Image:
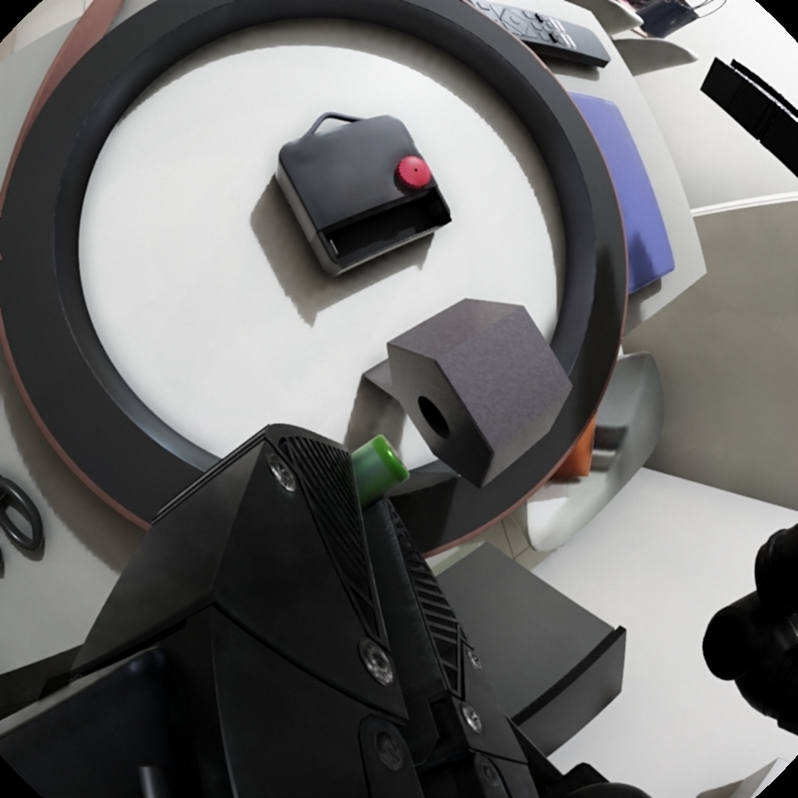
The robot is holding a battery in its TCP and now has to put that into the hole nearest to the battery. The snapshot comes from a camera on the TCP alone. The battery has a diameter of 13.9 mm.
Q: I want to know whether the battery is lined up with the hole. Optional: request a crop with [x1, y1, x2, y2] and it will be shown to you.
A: [330, 360, 490, 520]
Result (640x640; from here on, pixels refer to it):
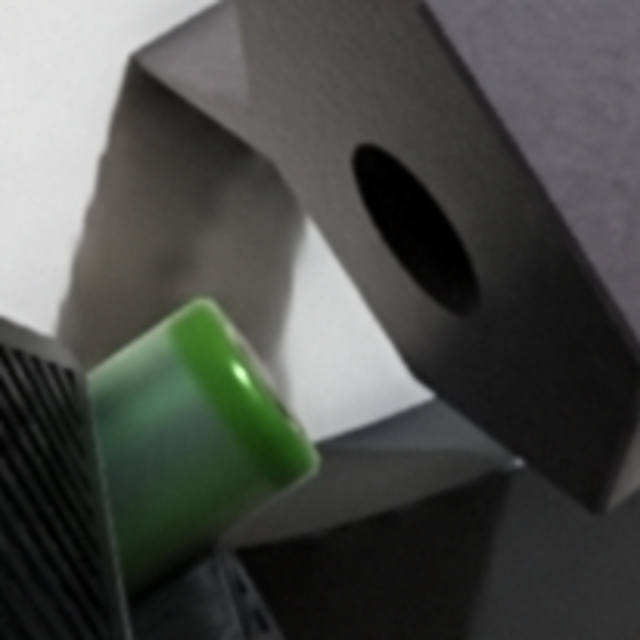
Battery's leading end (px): [267, 378]
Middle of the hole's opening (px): [414, 231]
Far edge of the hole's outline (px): [389, 250]
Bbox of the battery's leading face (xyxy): [208, 291, 327, 464]
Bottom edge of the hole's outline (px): [473, 317]
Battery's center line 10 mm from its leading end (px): [145, 461]
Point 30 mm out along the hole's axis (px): [62, 471]
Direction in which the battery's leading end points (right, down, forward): [0.82, -0.57, 0.03]
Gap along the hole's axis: 15.3 mm
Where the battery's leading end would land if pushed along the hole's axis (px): [446, 253]
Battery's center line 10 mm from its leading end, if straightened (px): [144, 462]
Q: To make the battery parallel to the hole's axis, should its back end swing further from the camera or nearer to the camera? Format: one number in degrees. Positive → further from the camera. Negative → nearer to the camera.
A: -14
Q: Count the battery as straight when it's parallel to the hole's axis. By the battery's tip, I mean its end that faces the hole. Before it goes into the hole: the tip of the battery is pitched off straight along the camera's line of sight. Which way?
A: Toward the lens
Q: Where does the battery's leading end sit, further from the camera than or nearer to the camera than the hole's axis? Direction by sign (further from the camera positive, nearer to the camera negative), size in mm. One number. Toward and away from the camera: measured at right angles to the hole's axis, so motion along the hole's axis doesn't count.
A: -3.1
